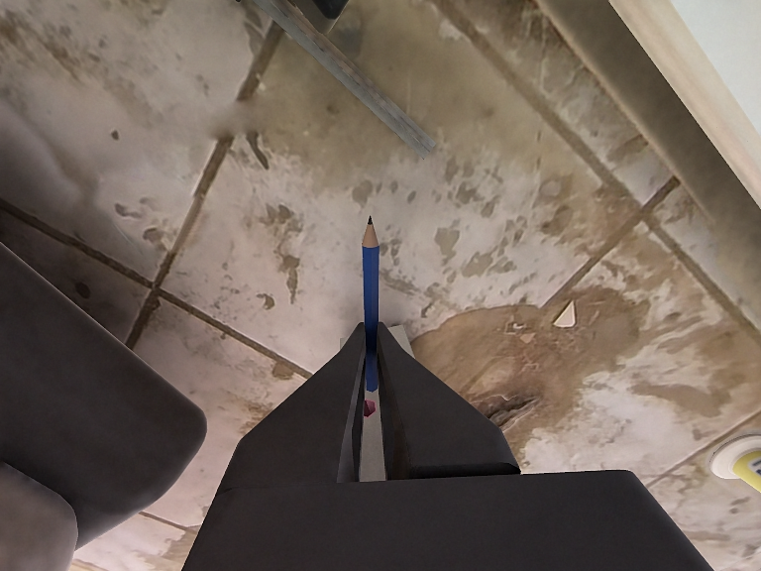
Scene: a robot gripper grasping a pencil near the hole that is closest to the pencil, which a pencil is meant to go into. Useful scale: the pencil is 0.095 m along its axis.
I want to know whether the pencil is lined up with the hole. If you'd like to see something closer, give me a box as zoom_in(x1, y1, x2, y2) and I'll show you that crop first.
zoom_in(320, 360, 440, 480)
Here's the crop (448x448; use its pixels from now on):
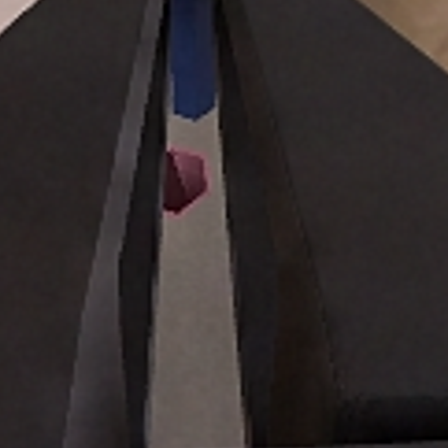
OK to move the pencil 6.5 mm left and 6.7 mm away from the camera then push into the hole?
Not yet. Swing the pencil's back end 10° left, pivoting on its leading end. Then make that move, and guide it straight in.
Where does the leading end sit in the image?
(192,100)
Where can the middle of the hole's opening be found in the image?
(174,180)
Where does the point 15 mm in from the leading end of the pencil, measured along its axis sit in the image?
(191,31)
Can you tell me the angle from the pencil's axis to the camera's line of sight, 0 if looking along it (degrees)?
37°
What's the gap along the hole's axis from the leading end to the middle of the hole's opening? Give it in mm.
28.6 mm
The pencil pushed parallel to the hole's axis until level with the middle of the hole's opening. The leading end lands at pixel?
(221,201)
